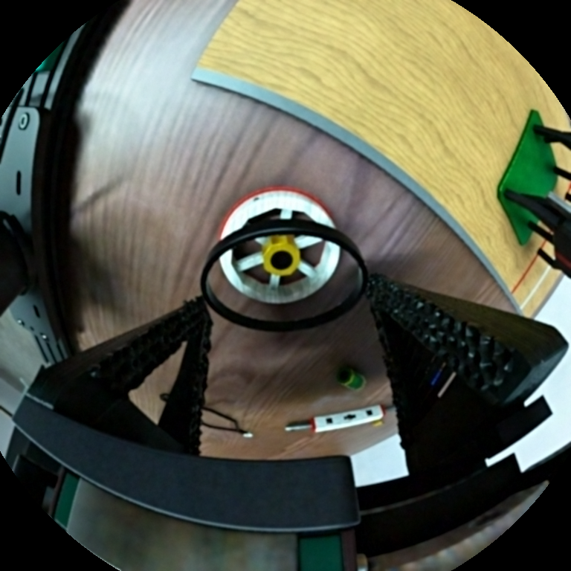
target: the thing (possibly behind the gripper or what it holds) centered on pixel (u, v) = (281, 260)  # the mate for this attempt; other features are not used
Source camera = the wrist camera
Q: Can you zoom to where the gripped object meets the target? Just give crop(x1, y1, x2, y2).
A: crop(170, 150, 410, 390)
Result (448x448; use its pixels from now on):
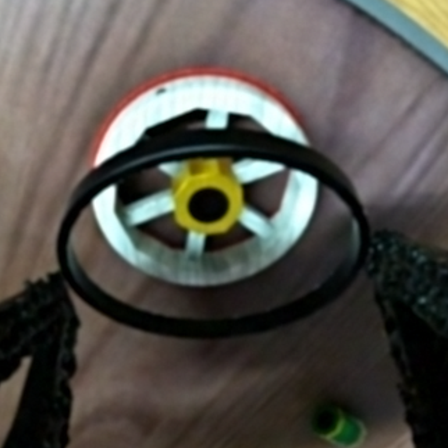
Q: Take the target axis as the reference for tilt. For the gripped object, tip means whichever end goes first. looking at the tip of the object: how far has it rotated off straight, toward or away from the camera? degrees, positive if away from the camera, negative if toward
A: -16.4°
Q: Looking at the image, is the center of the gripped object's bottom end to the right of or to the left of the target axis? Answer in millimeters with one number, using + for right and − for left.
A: -0.6
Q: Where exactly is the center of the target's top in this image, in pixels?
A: (207, 206)
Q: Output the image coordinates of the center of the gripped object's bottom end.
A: (213, 251)
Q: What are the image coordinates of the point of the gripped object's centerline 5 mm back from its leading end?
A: (214, 268)
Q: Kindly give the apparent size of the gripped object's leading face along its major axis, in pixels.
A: 304 px
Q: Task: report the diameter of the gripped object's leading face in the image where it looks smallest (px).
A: 195 px
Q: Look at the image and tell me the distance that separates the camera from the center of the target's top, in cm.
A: 11.8 cm
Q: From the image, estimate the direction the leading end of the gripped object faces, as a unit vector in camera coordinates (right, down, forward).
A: [-0.04, -0.80, 0.60]
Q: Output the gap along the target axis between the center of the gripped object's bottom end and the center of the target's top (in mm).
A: 20.9 mm
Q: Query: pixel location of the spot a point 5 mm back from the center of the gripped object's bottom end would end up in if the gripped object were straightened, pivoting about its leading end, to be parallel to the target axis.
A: (215, 263)
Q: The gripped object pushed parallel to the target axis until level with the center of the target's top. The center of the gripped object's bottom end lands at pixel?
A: (206, 207)
